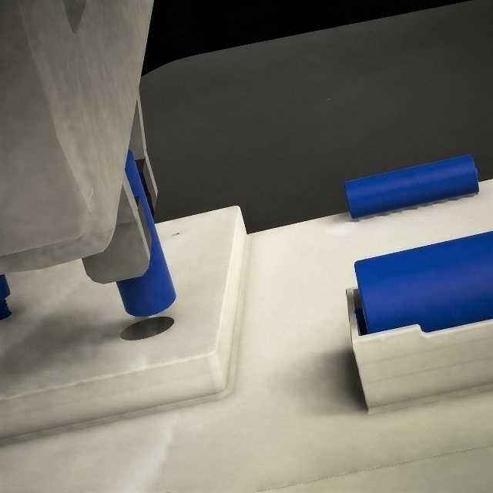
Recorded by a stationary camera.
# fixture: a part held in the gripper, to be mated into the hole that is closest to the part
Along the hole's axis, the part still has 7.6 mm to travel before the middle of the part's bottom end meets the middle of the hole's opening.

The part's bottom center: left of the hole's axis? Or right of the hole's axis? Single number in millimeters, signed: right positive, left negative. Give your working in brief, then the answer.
Bottom at [151, 302], hole at [146, 327]
Gap along the axis ≈ 7.6 mm
Pushed straight in, it lands at [157, 325]
Its miss has a component of 10.9 px right
Scale that way ≈ 3.31 px/mm
Offset = 10.9 / 3.31 = 3.3 mm
Answer: 3.3
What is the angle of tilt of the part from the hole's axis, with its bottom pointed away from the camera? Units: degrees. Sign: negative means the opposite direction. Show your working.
If it were straight, the part would be seen about 72° from end-on
It's seen about 60° from end-on
Its tail end leans 72 - 60 = 12° toward the camera, so its bottom points away from the camera
Answer: 12
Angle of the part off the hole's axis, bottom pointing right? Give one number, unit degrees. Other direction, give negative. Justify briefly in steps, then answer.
Bottom at [151, 302]
10 mm back along its center line: [142, 274]
If it were straight, that would be at [142, 272]
The difference has a component of 1.0 px left
At about 3.36 px/mm, that's 1.0 / 3.36 = 0.3 mm
Its tail end leans asin(0.3 / 10) = 2° that way, so its bottom points right
Answer: 2
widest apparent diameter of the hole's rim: 55 px
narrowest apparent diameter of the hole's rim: 18 px
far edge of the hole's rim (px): [144, 319]
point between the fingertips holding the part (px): [128, 245]
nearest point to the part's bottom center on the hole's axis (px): [140, 305]
